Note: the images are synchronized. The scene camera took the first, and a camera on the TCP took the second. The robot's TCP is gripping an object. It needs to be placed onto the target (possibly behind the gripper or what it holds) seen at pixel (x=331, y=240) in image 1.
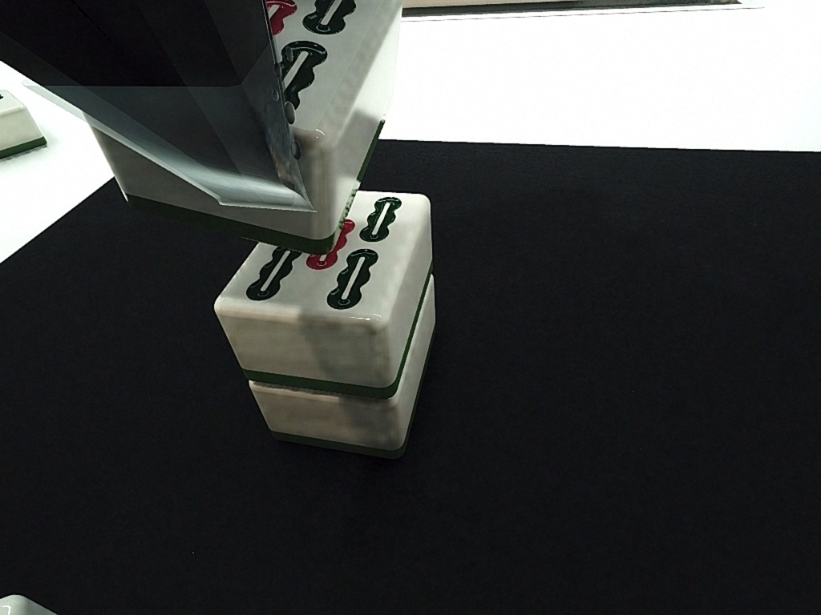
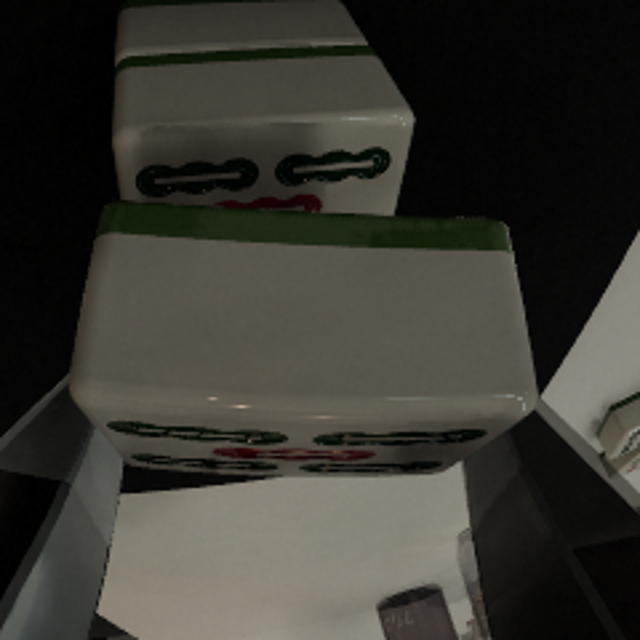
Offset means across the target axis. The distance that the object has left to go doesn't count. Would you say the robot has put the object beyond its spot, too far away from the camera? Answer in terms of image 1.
Yes

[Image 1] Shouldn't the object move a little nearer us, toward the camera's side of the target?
Yes

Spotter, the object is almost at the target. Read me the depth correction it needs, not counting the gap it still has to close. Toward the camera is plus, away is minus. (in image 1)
+3 mm

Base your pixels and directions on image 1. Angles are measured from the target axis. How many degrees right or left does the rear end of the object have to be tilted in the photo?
6° left.

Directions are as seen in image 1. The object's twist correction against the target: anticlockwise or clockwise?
The twist correction is clockwise.

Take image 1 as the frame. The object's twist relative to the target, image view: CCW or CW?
CCW

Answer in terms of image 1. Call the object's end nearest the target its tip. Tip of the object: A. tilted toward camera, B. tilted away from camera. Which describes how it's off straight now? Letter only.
B

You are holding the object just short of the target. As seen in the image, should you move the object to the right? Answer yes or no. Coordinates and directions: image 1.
Yes
